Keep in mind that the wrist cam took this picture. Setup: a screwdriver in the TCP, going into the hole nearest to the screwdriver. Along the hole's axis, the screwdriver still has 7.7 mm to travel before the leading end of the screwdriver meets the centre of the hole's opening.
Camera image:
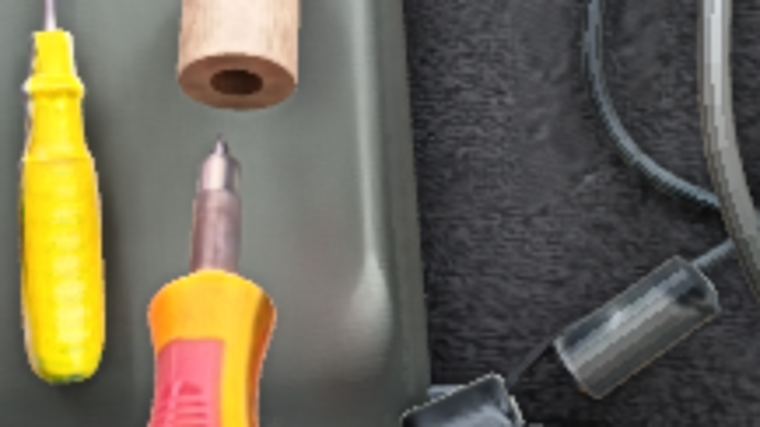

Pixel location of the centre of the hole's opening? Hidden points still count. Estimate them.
x=236, y=82

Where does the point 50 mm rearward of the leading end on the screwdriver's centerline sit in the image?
x=209, y=372

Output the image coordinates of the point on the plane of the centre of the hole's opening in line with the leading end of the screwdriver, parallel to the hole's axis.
x=224, y=97

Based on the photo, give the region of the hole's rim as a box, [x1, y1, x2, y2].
[209, 69, 263, 96]

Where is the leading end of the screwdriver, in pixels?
x=221, y=135

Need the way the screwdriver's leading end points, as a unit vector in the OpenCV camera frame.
[0.02, -0.66, 0.75]

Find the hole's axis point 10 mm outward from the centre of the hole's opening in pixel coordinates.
x=234, y=133

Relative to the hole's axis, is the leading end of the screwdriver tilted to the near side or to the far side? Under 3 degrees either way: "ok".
Far side

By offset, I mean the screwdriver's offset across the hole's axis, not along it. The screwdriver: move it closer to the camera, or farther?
Closer

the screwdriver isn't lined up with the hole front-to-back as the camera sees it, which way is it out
back, away from the camera

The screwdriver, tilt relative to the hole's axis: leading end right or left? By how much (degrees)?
0 degrees
